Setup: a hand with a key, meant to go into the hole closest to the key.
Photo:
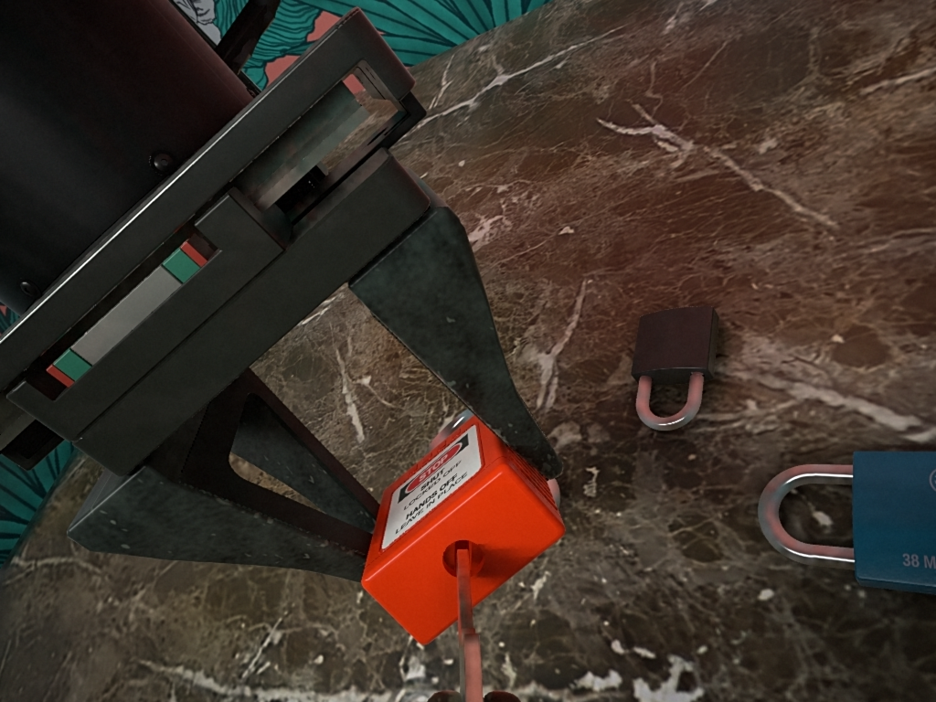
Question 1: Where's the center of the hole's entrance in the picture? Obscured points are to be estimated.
[463, 559]
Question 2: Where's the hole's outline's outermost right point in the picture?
[484, 558]
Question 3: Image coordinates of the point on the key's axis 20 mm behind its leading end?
[465, 622]
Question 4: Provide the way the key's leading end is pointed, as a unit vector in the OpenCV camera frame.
[-0.04, -0.22, 0.97]
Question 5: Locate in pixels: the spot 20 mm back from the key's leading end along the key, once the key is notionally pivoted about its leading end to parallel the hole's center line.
[464, 618]
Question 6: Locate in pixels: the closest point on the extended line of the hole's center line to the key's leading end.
[463, 559]
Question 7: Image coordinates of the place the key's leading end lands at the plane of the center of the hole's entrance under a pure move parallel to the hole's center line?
[462, 557]
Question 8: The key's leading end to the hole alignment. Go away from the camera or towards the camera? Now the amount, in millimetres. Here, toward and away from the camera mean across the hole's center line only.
Away, 0.3 mm
